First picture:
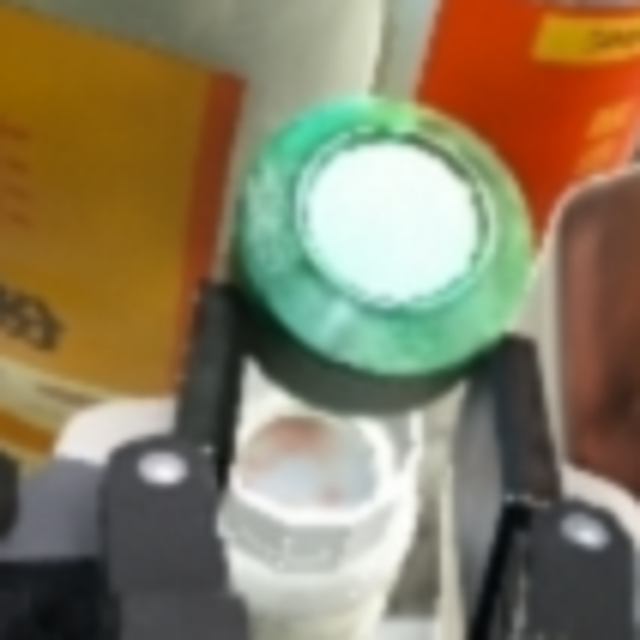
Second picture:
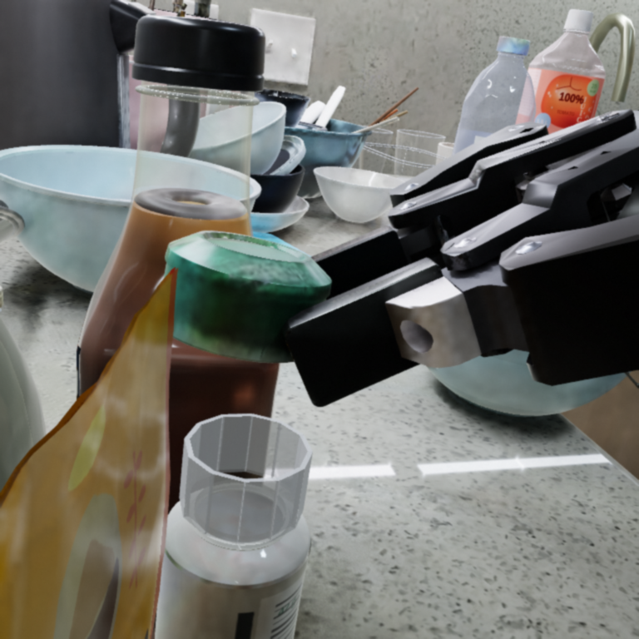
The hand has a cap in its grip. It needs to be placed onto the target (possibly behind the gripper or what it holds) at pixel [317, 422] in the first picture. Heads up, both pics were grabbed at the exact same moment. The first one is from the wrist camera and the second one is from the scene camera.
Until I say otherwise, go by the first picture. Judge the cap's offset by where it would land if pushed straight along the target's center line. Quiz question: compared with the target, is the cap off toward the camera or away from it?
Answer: Away from it

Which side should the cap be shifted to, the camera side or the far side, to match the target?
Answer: The camera side, 6.7 mm.

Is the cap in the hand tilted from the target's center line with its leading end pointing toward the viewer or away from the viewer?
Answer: away

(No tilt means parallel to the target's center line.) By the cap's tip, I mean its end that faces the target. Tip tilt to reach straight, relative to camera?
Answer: 5.2° toward the camera.

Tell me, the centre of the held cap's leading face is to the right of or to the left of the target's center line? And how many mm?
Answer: 1.5 mm right

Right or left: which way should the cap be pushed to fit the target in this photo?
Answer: It should be pushed to the left.

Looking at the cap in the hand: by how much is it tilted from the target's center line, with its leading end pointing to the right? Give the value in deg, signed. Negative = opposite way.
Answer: -5.6
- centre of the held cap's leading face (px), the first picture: (360,287)
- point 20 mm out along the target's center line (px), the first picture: (332,360)
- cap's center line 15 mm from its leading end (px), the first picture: (383,240)
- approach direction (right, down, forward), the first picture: [-0.17, 0.66, 0.73]
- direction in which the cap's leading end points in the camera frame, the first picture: [-0.25, 0.57, 0.78]
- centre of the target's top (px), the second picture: (249,444)
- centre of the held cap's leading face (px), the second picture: (235,335)
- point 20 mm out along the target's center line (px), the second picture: (257,376)
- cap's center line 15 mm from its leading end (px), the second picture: (247,277)
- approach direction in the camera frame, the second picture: [-0.14, 0.92, 0.35]
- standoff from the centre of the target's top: 30.1 mm
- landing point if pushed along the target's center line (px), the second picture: (224,439)
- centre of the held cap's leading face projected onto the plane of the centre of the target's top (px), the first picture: (336,386)
